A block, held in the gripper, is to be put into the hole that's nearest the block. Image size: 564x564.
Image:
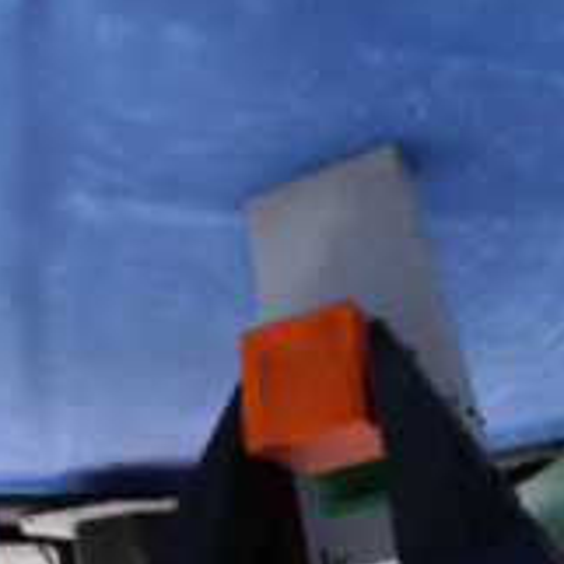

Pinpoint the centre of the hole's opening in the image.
x=373, y=441
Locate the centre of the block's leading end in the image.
x=353, y=407
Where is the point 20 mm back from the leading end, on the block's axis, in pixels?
x=308, y=381
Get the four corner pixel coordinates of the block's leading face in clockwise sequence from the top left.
x=296, y=369, x=400, y=338, x=418, y=449, x=307, y=475
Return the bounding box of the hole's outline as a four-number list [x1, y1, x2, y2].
[314, 377, 435, 504]
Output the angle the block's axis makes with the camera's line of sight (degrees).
29.8°
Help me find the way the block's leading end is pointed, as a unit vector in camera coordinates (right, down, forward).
[0.44, 0.54, 0.72]
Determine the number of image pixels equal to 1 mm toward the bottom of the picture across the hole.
4.0
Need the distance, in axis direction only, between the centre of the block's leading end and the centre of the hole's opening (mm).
28 mm
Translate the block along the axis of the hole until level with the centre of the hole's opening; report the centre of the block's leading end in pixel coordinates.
x=394, y=428
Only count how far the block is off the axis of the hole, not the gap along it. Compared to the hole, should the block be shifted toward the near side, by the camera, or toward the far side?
Toward the far side, 3 mm.
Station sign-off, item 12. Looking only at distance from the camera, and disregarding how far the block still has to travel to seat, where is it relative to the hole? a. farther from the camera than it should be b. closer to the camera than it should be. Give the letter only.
b
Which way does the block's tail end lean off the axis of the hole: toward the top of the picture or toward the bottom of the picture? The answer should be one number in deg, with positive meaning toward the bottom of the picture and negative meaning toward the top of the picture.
-1.3
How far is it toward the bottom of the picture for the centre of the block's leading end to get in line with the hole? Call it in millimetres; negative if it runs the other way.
5
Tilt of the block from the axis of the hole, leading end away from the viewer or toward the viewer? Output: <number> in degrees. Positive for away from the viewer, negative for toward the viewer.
-5.9
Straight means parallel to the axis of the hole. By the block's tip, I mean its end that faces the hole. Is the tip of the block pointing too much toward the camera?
Yes
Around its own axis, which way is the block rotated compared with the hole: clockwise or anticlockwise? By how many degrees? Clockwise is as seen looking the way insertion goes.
clockwise, 2.8°
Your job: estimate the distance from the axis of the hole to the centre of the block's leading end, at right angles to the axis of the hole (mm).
6 mm
